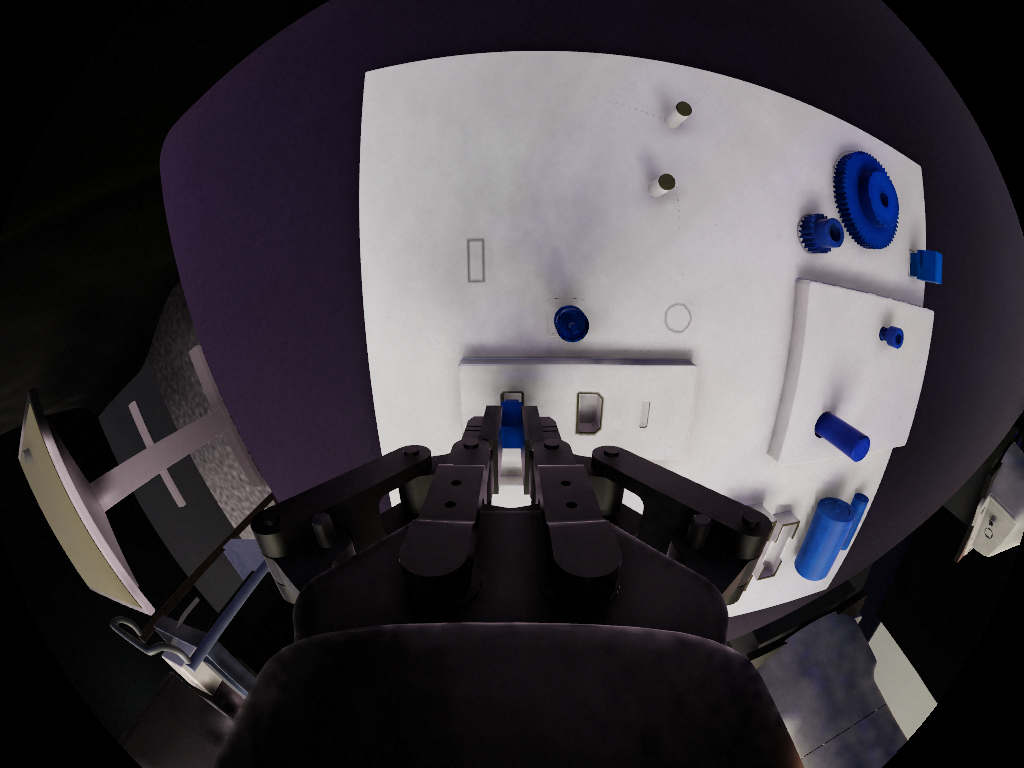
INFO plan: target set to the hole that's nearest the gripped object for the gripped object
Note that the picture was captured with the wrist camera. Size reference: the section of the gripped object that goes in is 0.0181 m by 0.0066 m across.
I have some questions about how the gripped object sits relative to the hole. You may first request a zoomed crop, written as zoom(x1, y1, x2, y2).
zoom(460, 360, 560, 460)
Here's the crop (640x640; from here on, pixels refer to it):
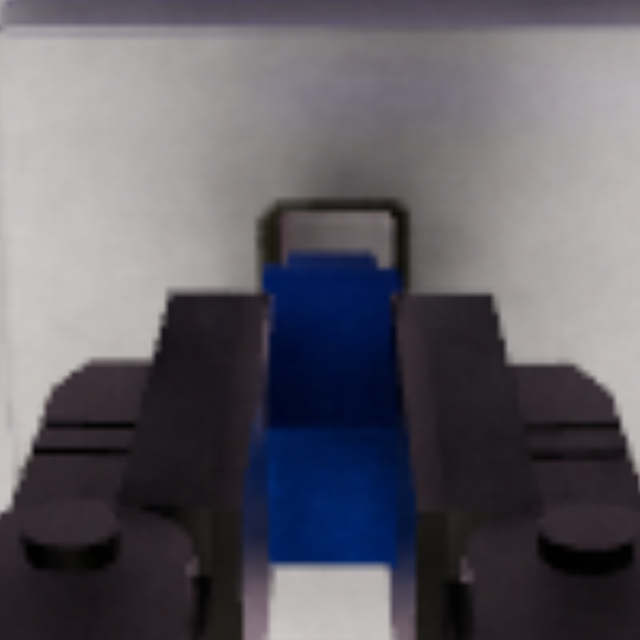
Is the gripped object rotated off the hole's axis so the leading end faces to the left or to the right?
Left
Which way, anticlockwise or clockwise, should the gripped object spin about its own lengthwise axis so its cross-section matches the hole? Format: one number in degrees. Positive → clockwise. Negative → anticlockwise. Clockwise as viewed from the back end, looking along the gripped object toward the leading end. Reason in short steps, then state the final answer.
Across its leading end, its midline runs from [291, 369] to [379, 366]
Matched to the hole, that would run from [291, 369] to [379, 367]
So it's rolled about 1° anticlockwise
Final answer: 1
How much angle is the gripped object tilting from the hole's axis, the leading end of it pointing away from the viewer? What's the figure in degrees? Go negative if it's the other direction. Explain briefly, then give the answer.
If it were straight, the gripped object would be seen about 23° from end-on
It's seen about 18° from end-on
Its back end leans 23 - 18 = 5° toward the viewer, so its leading end points away from the viewer
Final answer: 5
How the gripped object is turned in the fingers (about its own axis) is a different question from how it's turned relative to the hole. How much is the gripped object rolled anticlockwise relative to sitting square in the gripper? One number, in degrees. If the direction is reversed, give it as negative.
2
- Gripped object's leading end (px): [335, 368]
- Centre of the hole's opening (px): [337, 341]
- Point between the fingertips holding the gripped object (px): [330, 468]
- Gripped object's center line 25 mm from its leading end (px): [339, 490]
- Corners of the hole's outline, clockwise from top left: [276, 213], [393, 213], [396, 464], [284, 464]
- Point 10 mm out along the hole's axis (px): [330, 394]
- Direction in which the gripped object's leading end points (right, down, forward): [-0.01, -0.22, 0.97]
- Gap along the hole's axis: 3.9 mm
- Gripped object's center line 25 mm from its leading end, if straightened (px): [313, 519]
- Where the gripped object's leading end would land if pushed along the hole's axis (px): [338, 347]
